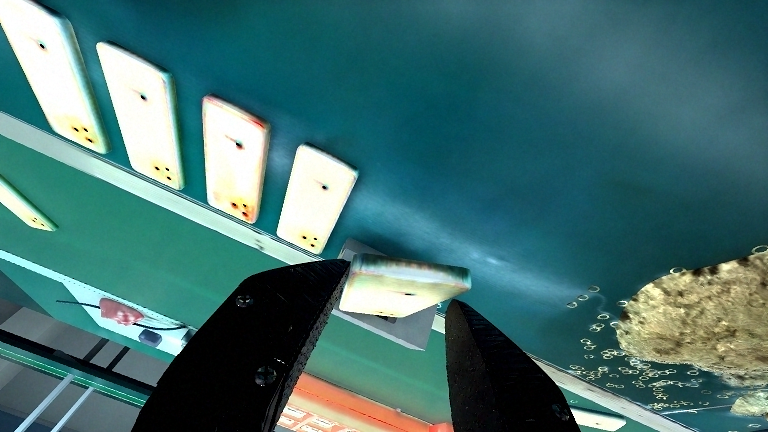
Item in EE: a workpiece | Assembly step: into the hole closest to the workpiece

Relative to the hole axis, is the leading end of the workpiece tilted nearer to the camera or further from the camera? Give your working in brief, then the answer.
If it were straight, the workpiece would be seen about 16° from end-on
It's seen about 10° from end-on
Its tail end leans 16 - 10 = 6° nearer to the camera, so its leading end points further from the camera
Final answer: further

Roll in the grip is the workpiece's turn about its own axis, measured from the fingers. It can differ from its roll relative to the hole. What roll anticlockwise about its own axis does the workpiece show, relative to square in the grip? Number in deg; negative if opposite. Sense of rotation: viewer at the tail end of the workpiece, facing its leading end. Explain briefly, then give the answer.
Across its leading end, its midline runs from (342, 305) to (400, 312)
Square in the fingers, that would run from (343, 298) to (399, 318)
So it's rolled about 12° anticlockwise
Final answer: 12

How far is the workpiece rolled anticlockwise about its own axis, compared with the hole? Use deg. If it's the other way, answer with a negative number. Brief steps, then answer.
Across its leading end, its midline runs from (342, 305) to (400, 312)
Matched to the hole, that would run from (344, 297) to (399, 320)
So it's rolled about 16° anticlockwise
Final answer: 16

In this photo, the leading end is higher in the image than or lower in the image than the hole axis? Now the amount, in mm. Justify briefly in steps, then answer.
Leading end at (371, 308), hole at (368, 305)
Gap along the axis ≈ 5.5 mm
Pushed straight in, it lands at (369, 309)
Its miss has a component of 3.8 px toward the bottom of the picture
Scale that way ≈ 1.34 px/mm
Offset = 3.8 / 1.34 = 2.8 mm
Final answer: lower, 2.8 mm

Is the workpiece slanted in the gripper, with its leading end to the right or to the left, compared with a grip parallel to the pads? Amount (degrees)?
left, 1 deg

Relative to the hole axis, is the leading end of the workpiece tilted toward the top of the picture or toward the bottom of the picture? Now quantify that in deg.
down, 5 deg

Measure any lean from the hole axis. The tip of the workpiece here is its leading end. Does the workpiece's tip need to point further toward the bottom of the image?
No
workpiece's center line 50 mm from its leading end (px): (383, 298)
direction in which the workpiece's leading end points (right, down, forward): [-0.18, 0.41, 0.90]
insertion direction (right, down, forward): [-0.31, 0.35, 0.88]
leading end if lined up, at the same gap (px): (370, 305)
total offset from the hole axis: 2.9 mm
